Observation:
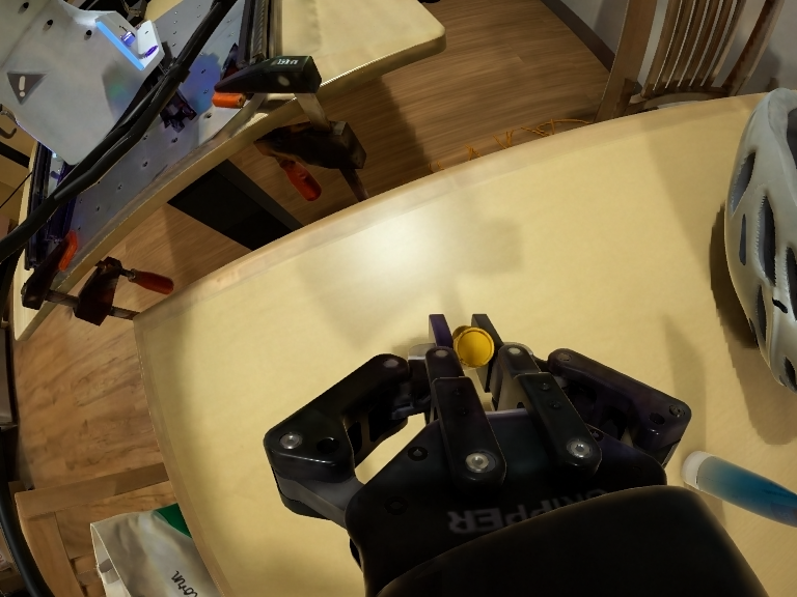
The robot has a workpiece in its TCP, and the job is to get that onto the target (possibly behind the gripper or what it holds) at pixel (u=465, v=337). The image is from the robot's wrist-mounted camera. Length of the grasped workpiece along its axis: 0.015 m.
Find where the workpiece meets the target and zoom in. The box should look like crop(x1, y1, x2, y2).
crop(420, 290, 530, 400)
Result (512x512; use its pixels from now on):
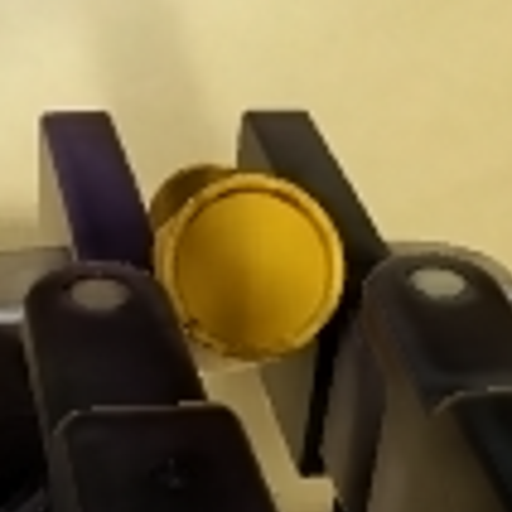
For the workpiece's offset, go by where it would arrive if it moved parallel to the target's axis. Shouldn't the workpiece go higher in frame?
Yes
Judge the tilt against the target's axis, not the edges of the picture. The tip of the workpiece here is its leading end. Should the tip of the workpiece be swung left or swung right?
It should be swung right.
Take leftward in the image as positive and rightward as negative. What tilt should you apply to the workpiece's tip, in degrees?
-9°
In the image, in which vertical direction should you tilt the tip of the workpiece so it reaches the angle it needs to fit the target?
Up
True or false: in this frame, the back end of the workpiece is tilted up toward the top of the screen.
True
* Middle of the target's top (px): (212, 218)
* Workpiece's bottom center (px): (218, 288)
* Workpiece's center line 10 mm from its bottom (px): (241, 275)
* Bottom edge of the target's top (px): (212, 270)
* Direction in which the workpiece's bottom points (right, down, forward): [-0.01, 0.27, 0.96]
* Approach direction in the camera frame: [0.16, 0.17, 0.97]
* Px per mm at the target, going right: 8.9
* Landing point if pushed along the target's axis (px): (207, 293)
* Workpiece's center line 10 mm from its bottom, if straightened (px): (222, 287)
